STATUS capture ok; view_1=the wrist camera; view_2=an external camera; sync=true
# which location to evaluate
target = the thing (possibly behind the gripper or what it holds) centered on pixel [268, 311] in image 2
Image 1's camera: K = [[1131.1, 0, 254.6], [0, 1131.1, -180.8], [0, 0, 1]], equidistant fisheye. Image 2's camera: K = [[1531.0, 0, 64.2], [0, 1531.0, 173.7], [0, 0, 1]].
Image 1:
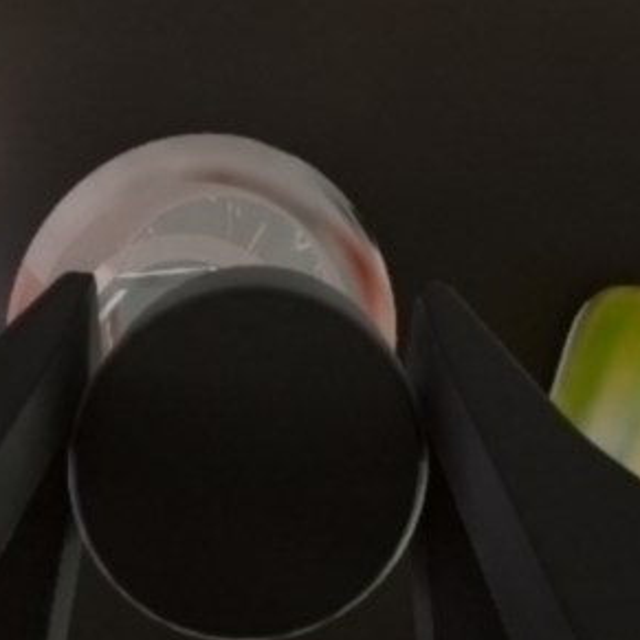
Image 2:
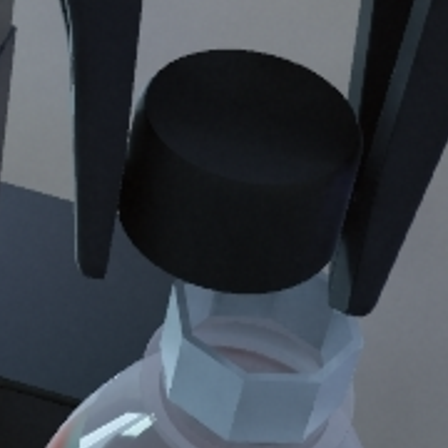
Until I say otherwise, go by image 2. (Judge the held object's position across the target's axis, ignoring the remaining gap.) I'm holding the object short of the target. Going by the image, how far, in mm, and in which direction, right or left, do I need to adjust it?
8.7 mm, right

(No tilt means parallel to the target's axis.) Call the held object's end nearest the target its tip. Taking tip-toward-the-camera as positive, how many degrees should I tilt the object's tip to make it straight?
-4 degrees

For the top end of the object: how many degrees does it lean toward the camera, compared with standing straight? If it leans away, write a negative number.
-4°

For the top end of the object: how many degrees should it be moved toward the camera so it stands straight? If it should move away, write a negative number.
+4°
